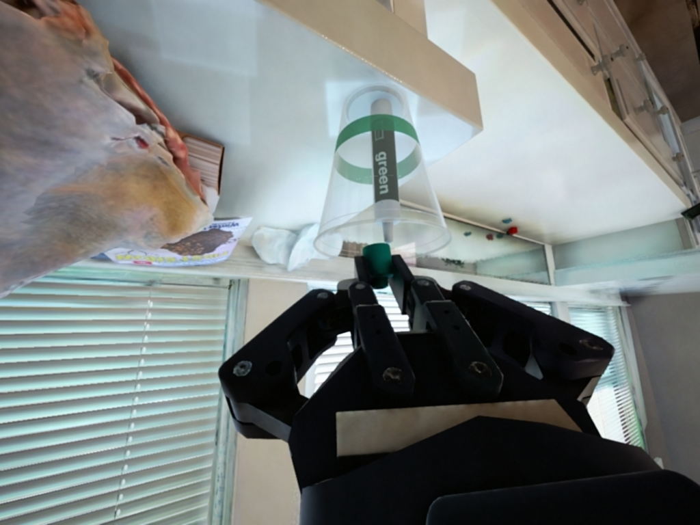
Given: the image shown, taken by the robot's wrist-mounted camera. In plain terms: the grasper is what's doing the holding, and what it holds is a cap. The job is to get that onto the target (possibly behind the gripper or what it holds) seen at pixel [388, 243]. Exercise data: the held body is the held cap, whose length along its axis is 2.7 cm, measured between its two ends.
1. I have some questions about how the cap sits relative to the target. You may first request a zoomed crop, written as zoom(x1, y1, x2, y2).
zoom(320, 200, 420, 300)
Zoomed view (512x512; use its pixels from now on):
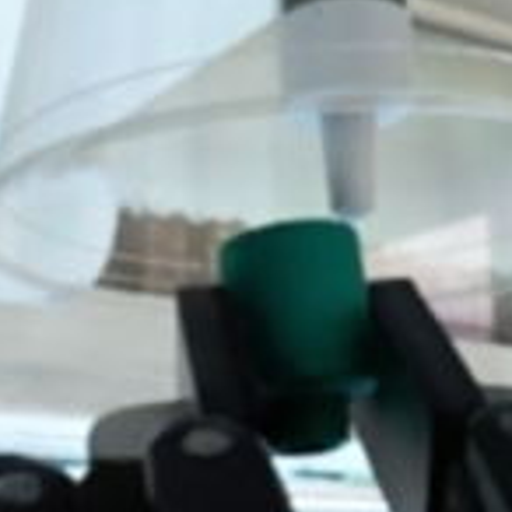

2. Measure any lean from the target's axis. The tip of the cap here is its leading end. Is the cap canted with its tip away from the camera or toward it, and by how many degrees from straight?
Tip away from the camera, 4°

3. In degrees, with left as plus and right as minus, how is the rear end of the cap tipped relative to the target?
-3°

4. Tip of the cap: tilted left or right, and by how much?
Left by 3°
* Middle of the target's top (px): (353, 221)
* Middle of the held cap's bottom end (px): (286, 241)
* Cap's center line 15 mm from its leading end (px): (298, 353)
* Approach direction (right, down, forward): [-0.02, -0.97, 0.23]
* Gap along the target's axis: 3.1 mm
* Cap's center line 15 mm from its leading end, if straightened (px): (291, 356)
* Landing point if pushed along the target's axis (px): (285, 217)
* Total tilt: 5°
